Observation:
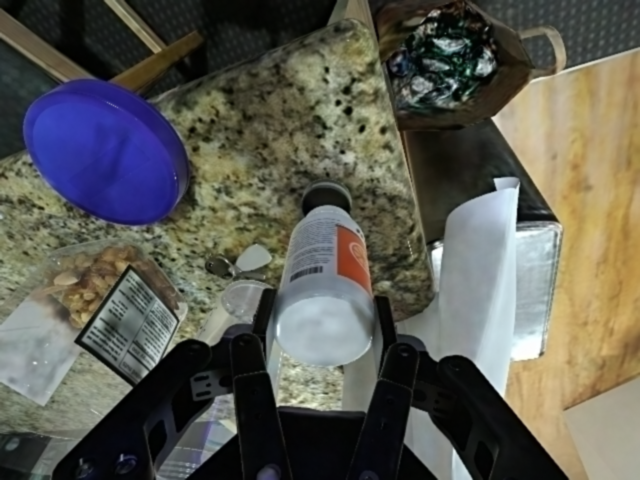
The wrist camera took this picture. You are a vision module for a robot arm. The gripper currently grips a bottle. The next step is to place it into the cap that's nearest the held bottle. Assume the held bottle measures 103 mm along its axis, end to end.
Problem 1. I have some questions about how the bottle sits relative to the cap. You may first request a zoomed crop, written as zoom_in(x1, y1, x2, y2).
zoom_in(190, 170, 450, 430)
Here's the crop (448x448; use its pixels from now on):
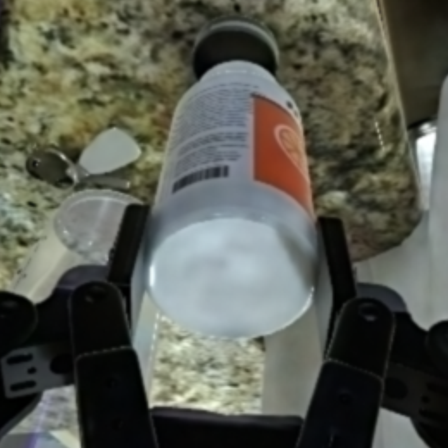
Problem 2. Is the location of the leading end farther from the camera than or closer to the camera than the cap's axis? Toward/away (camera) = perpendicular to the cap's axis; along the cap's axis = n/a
Closer
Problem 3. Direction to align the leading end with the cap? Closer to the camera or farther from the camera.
Farther
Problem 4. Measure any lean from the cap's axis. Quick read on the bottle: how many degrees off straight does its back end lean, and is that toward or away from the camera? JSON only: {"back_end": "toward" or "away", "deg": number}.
{"back_end": "toward", "deg": 10}
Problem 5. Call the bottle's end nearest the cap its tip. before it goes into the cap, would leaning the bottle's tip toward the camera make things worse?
no
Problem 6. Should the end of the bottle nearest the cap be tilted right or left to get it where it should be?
right
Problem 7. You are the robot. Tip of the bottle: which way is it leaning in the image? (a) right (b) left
b
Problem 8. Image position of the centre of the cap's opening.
(233, 66)
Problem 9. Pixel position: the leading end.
(238, 100)
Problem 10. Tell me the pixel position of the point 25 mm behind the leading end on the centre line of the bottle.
(236, 132)
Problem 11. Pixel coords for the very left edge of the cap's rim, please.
(193, 61)
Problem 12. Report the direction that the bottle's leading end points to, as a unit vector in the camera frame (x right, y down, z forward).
[0.04, -0.51, 0.86]
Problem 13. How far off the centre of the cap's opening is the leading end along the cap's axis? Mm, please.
28.5 mm
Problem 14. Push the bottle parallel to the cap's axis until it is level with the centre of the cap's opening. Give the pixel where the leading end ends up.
(243, 61)
